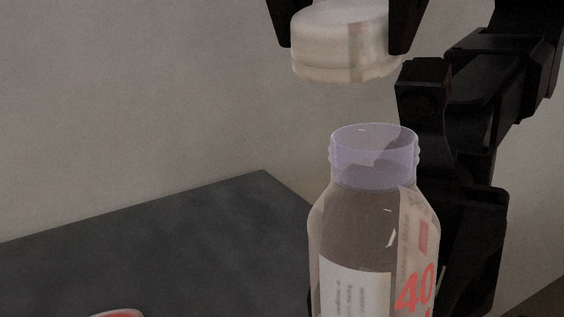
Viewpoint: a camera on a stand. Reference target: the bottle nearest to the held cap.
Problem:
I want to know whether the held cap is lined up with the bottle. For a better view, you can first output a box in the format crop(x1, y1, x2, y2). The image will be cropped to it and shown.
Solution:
crop(250, 0, 510, 260)
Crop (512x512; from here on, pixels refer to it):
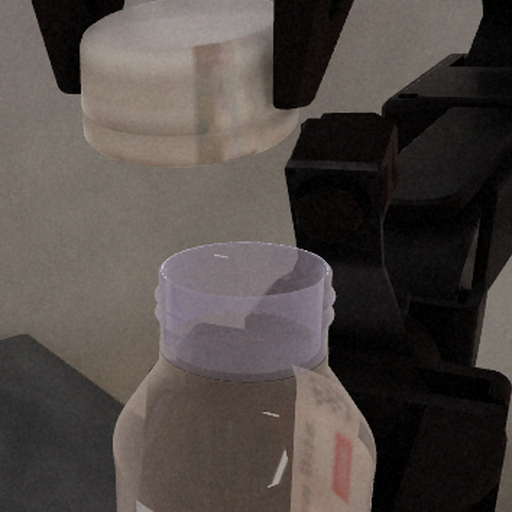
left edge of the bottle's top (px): [158, 267]

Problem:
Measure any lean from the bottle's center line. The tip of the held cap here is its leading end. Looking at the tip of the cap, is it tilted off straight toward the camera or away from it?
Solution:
Away
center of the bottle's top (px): [243, 266]

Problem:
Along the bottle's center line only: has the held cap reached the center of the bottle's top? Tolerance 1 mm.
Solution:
no
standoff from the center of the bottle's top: 28.6 mm
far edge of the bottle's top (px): [240, 241]
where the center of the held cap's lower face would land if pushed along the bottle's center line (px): [190, 261]

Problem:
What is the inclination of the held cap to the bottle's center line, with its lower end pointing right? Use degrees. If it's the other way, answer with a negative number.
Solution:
1
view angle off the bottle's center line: 71°

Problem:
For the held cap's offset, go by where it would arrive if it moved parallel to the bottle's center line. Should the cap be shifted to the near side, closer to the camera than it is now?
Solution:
Yes
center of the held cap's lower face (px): [188, 125]
